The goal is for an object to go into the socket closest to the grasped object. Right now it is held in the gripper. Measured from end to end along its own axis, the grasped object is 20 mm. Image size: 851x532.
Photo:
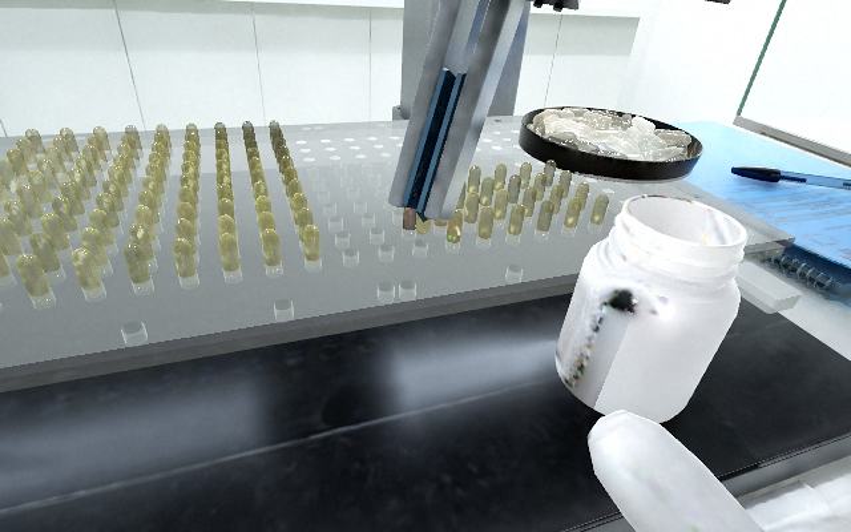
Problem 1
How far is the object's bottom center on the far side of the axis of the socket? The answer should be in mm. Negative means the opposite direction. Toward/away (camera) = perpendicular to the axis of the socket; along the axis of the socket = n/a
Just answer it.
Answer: -3
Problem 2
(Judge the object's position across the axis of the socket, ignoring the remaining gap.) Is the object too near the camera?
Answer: Yes
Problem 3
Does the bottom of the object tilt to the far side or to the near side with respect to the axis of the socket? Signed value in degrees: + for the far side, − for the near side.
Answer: -6
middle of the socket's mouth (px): (420, 243)
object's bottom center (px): (421, 234)
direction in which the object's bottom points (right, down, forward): [-0.19, 0.88, 0.44]
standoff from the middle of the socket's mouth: 6 mm
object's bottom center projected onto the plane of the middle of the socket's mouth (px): (420, 247)
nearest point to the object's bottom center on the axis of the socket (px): (421, 230)
